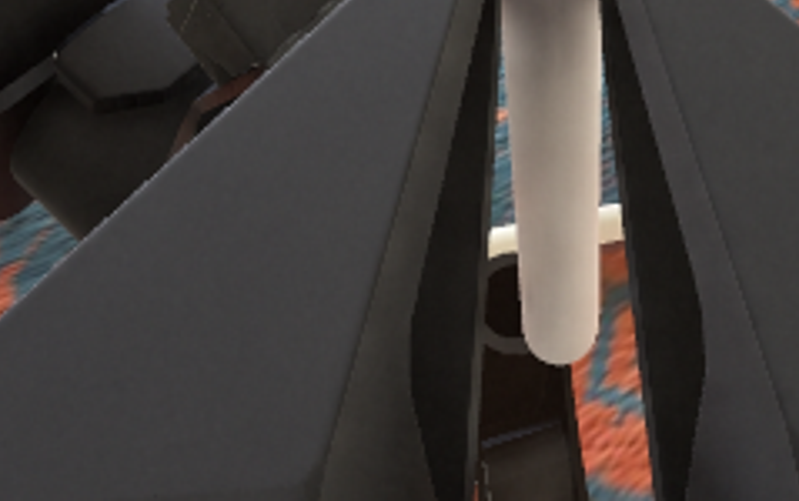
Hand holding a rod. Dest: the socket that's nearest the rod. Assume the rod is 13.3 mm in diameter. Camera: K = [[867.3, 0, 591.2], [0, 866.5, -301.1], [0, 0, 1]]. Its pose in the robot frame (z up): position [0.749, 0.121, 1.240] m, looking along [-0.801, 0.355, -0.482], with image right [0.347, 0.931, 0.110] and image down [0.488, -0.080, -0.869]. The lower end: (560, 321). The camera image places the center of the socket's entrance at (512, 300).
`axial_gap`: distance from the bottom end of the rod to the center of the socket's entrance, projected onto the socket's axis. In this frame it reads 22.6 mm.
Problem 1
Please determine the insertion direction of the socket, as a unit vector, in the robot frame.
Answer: [0.00, 0.00, -1.00]
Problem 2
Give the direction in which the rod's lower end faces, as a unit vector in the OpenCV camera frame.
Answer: [0.00, 0.88, 0.48]
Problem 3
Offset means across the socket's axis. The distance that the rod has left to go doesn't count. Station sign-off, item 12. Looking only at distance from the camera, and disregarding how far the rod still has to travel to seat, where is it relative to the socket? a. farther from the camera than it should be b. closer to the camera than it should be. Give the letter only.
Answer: b
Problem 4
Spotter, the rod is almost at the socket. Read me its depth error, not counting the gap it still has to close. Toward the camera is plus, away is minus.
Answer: +13 mm
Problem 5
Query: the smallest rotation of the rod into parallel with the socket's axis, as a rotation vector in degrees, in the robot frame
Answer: [-6, 3, 0]
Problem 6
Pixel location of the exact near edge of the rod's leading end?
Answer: (555, 364)
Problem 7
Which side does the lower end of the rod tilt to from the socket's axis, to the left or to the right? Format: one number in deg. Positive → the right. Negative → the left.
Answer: 6.3
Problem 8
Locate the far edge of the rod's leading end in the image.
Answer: (565, 281)
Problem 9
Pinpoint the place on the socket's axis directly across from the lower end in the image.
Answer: (520, 237)
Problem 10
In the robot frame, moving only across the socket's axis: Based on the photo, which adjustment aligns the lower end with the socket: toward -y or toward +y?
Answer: -y
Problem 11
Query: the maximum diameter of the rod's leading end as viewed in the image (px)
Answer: 84
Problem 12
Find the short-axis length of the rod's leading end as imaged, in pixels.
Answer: 75
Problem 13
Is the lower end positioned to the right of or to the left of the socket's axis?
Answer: right
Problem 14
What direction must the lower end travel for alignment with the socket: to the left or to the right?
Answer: left
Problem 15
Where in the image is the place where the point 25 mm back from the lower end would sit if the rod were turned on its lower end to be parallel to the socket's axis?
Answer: (575, 241)
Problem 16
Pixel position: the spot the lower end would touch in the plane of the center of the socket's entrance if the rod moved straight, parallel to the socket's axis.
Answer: (549, 383)
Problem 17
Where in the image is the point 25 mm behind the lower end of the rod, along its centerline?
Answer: (558, 239)
